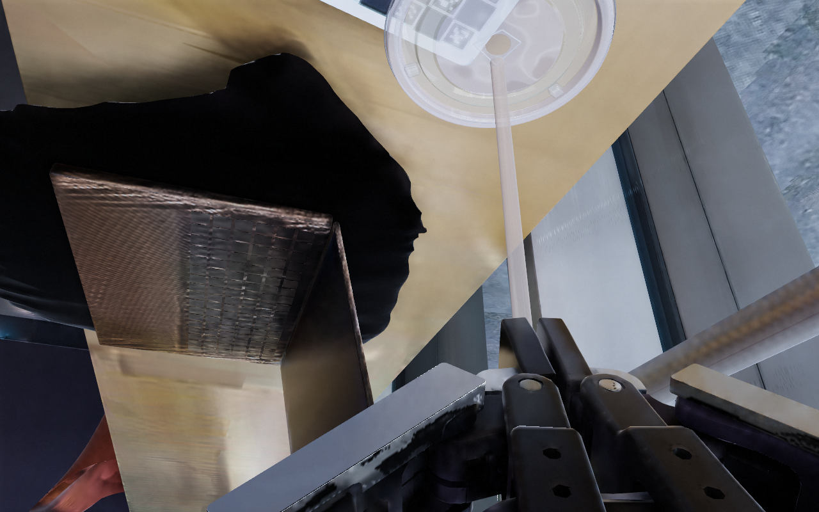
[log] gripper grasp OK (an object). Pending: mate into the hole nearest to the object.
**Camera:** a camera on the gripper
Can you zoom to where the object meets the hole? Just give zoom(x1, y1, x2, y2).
zoom(440, 20, 560, 140)
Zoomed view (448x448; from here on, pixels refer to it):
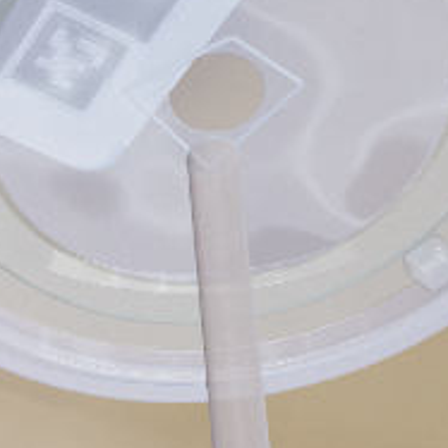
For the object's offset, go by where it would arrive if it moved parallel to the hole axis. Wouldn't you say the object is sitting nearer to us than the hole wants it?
Yes
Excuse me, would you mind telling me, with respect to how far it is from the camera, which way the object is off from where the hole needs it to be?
Too near the camera
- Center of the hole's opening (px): (206, 105)
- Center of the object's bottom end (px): (212, 157)
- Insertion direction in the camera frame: [0.00, -0.84, 0.55]
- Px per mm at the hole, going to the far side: 7.0
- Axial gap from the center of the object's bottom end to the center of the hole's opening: 13 mm
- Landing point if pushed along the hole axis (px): (203, 84)
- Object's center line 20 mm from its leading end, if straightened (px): (226, 275)
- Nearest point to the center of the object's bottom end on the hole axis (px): (215, 177)
